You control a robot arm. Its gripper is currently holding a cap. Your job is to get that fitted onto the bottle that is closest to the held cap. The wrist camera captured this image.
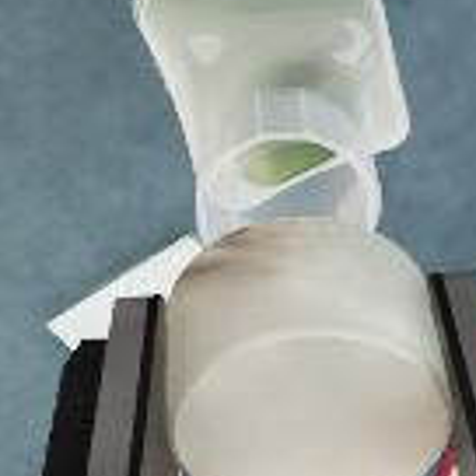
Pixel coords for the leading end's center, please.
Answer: (297, 317)
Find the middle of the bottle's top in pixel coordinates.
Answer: (286, 209)
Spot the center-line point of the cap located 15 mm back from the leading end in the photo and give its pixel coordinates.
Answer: (306, 401)
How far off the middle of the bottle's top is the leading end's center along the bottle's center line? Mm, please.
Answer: 36.8 mm
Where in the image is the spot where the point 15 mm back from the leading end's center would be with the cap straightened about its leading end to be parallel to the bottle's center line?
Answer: (305, 392)
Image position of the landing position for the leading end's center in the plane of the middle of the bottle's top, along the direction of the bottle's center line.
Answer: (282, 179)
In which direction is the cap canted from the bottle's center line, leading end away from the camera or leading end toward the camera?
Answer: Toward
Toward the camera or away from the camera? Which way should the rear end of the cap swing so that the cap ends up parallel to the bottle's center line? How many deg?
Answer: Toward, 6.6°
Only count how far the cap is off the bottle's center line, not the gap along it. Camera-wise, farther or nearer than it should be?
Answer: Nearer
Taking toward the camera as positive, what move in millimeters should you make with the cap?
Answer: -6.5 mm
